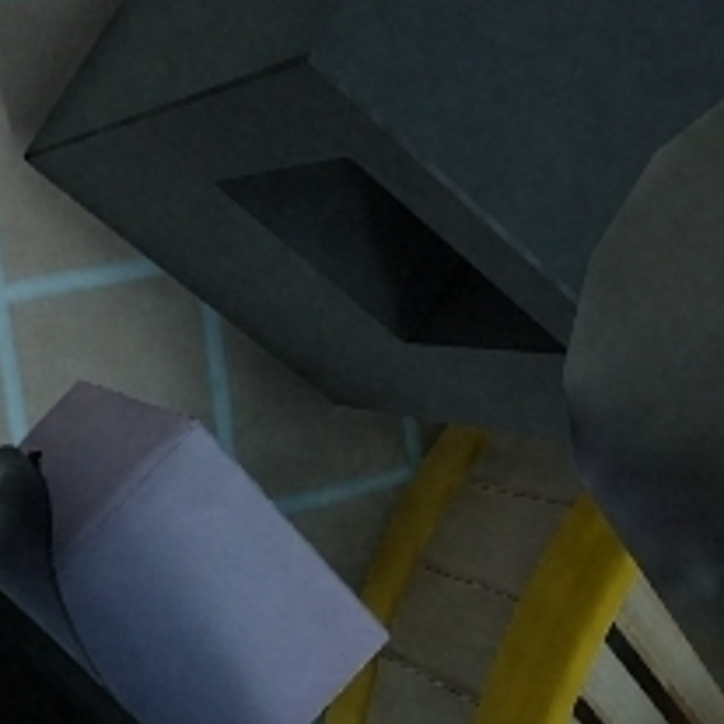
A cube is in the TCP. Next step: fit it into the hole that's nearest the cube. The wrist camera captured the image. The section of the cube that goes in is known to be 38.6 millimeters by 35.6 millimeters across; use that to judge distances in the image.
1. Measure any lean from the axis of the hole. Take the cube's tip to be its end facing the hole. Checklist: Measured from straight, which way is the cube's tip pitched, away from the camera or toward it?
The tip is pitched 4.8° away from the camera.

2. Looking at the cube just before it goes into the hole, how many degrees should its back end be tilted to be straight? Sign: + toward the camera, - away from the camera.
-4.8°

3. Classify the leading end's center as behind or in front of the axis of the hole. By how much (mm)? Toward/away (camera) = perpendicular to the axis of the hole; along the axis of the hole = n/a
in front, 11 mm

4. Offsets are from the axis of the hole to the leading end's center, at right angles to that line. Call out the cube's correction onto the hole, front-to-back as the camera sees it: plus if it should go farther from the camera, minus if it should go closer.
+11 mm

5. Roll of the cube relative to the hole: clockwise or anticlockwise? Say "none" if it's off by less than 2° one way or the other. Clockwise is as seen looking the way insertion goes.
clockwise

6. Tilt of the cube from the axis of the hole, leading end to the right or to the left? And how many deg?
right, 9.2°

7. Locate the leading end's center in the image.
x=229, y=496

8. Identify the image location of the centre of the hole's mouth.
x=380, y=263

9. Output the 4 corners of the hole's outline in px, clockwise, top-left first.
x=210, y=182, x=348, y=155, x=575, y=355, x=404, y=343

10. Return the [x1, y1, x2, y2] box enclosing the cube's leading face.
[77, 375, 399, 632]

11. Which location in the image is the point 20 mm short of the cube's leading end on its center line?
x=115, y=620

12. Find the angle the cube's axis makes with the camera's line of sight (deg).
79.5°

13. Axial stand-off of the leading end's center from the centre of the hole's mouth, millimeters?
36 mm

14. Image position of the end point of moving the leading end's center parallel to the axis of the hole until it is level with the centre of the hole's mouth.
x=397, y=240

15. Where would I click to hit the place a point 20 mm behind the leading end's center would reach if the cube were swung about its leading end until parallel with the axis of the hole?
x=136, y=637
